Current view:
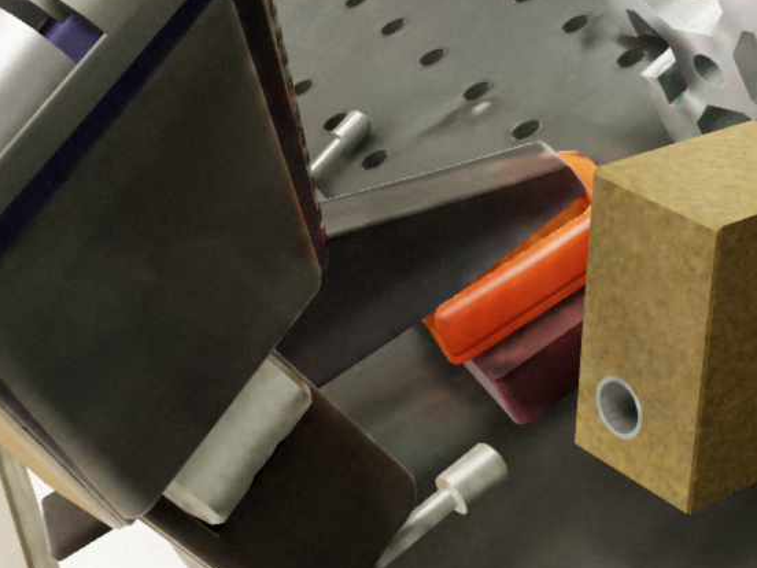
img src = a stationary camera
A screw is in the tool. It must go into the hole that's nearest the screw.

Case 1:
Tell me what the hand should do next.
Tilt the screw's tail end 15° up in the image and 13° towards the camera, pivoting on its leading end. Then push it straight in.
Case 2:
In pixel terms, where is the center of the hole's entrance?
(618, 407)
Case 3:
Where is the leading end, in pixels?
(494, 459)
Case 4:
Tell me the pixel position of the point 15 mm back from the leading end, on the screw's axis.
(402, 535)
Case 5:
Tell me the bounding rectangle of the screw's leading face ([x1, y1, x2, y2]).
[478, 441, 510, 477]
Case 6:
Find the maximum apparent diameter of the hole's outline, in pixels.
55 px
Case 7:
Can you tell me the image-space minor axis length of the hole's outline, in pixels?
34 px
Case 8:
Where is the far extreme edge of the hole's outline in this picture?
(603, 414)
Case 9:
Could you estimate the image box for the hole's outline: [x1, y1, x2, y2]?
[599, 381, 638, 433]
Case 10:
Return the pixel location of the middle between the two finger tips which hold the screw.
(360, 542)
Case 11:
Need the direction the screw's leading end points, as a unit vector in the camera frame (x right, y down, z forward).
[0.71, -0.57, 0.42]
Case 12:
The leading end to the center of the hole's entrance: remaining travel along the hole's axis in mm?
21 mm
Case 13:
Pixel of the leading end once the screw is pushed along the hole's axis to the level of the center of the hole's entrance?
(616, 407)
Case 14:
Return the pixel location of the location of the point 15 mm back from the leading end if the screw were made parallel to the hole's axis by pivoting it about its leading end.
(396, 501)
